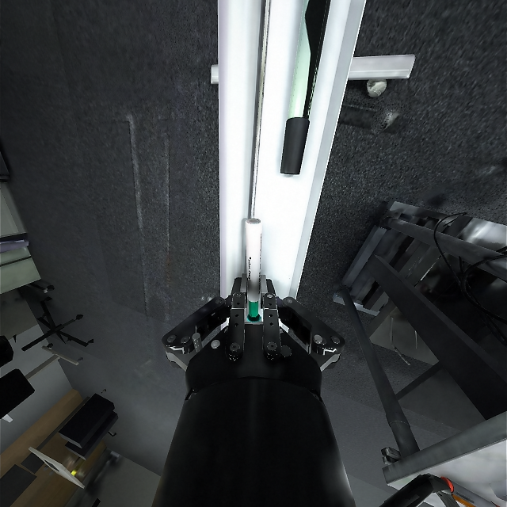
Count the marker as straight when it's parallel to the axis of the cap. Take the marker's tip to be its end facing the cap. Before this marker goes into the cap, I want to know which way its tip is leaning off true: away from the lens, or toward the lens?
Away from the lens
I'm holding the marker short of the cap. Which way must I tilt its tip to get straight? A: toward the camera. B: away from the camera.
A
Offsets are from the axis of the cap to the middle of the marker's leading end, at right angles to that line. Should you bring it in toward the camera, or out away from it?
In toward the camera
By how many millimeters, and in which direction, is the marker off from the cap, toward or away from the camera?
4 mm away from the camera
